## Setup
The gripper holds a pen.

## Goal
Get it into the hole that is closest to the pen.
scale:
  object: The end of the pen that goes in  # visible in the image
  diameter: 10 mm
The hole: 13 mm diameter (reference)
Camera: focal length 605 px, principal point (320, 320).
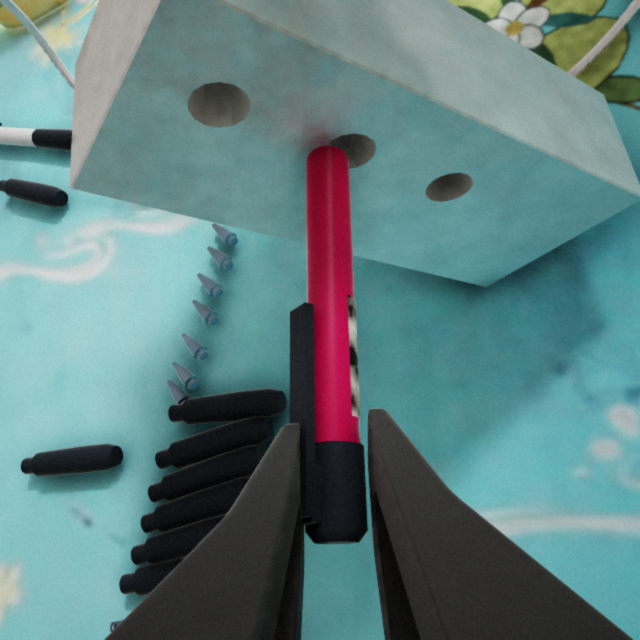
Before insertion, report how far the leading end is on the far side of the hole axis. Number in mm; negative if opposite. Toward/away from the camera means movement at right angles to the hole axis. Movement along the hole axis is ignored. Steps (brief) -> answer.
Leading end at (327, 158), hole at (349, 152)
Gap along the axis ≈ 2.3 mm
Pushed straight in, it lands at (325, 150)
Its miss has a component of 5.9 px closer to the camera
Scale that way ≈ 2.71 px/mm
Offset = 5.9 / 2.71 = 2.2 mm
So: -2.2

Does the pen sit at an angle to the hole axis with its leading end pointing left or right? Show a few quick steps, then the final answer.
Leading end at (327, 158)
50 mm back along its center line: (332, 361)
If it were straight, that would be at (359, 360)
The difference has a component of 26.6 px left
At about 5.0 px/mm, that's 26.6 / 5.0 = 5.3 mm
Its tail end leans asin(5.3 / 50) = 6° that way, so its leading end points right
So: Right

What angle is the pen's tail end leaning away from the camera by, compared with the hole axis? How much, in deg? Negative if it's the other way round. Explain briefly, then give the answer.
If it were straight, the pen would be seen about 52° from end-on
It's seen about 52° from end-on
Its tail end leans 52 - 52 = 0°
So: 0

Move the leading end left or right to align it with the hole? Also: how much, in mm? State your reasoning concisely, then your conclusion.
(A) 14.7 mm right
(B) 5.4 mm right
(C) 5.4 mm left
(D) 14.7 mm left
Leading end at (327, 158), hole at (349, 152)
Gap along the axis ≈ 2.3 mm
Pushed straight in, it lands at (325, 150)
Its miss has a component of 22.9 px left
Scale that way ≈ 4.26 px/mm
Offset = 22.9 / 4.26 = 5.4 mm
So: B

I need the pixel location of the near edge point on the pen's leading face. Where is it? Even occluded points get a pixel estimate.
(324, 144)

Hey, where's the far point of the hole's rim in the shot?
(351, 168)

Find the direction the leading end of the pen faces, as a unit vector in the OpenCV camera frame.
[-0.02, -0.92, 0.40]
